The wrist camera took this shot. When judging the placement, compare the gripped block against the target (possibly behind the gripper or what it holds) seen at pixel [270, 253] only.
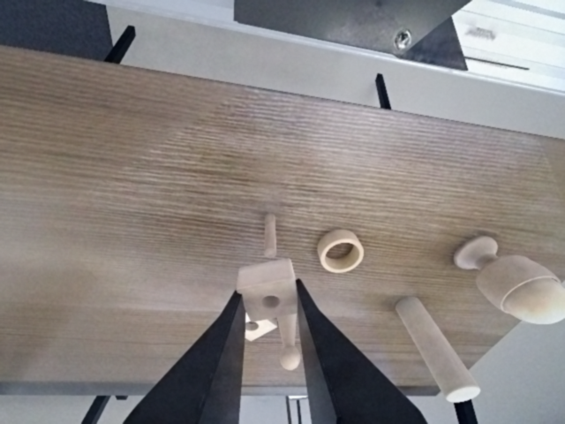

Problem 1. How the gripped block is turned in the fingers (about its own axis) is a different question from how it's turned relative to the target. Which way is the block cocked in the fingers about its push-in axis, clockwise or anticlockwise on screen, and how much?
anticlockwise, 10°
